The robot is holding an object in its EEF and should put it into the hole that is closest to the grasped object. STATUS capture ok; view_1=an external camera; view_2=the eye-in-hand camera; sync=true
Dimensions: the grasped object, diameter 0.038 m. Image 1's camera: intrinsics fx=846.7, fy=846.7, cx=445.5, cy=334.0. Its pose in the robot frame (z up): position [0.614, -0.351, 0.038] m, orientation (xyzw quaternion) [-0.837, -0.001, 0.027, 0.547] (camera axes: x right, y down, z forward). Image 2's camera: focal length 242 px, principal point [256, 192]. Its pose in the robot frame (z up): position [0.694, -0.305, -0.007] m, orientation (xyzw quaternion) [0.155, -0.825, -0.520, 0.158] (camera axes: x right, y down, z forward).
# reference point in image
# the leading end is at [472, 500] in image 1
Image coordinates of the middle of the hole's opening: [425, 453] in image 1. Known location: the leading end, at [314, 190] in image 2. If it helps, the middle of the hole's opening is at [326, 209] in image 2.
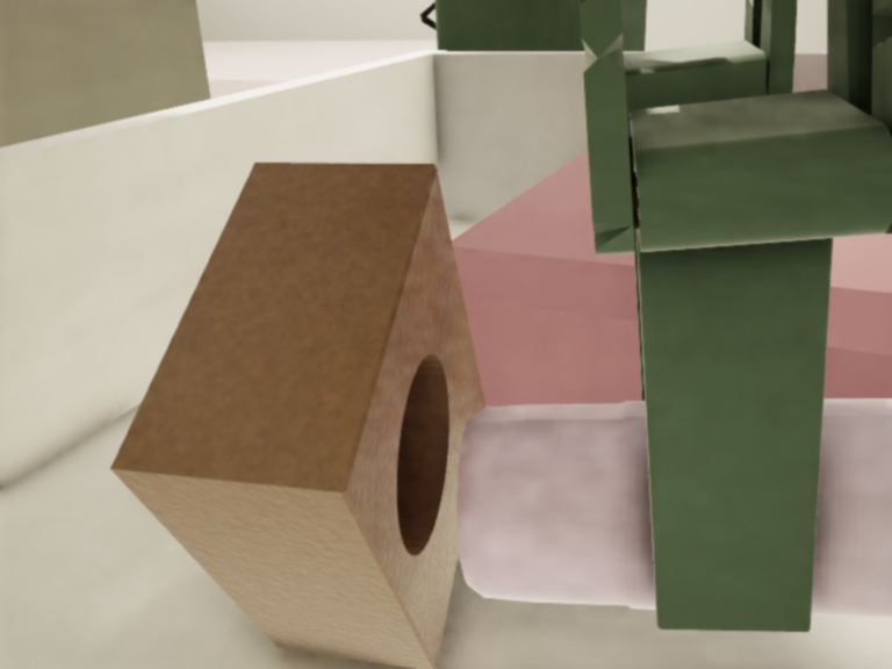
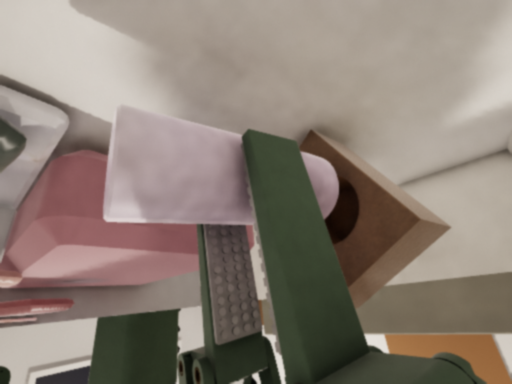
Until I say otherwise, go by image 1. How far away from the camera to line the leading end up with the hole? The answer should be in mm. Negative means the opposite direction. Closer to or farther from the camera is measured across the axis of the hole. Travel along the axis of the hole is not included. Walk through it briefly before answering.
Image 1: leading end at [472, 500], hole at [425, 453]
Image 2: leading end at [314, 190], hole at [326, 209]
Let g be the gap along the axis, d the offset away from image 1's camera, and s the offset downward in image 1
s ≈ 8.2 mm
In image 1 it looks 9.8 mm out along the axis: 0.97 g + 0.24 d - 0.01 s = 9.8
In image 2 it looks 8.1 mm out along the axis: 0.62 g + 0.78 d - 0.07 s = 8.1
Solving: g = 9.3 mm, d = 3.8 mm
=> -3.8

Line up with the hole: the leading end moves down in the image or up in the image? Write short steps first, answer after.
Leading end at [472, 500], hole at [425, 453]
Gap along the axis ≈ 9.2 mm
Pushed straight in, it lands at [426, 495]
Its miss has a component of 42.1 px down in the image
Scale that way ≈ 5.16 px/mm
Offset = 42.1 / 5.16 = 8.2 mm
=> up

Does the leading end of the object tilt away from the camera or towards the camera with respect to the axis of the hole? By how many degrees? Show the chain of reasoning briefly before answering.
Leading end at [472, 500]
50 mm back along its center line: [740, 503]
If it were straight, that would be at [741, 527]
The difference has a component of 0.7 px away from the camera
At about 0.65 px/mm, that's 0.7 / 0.65 = 1.1 mm
Its rear end leans asin(1.1 / 50) = 1° that way, so its leading end points towards the camera
=> towards, 1°
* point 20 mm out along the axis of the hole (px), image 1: [527, 462]
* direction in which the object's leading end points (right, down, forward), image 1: [-0.98, 0.03, 0.20]
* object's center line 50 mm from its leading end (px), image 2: [232, 179]
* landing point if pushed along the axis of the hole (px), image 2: [324, 193]

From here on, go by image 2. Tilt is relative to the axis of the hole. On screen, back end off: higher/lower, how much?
Lower, 5°
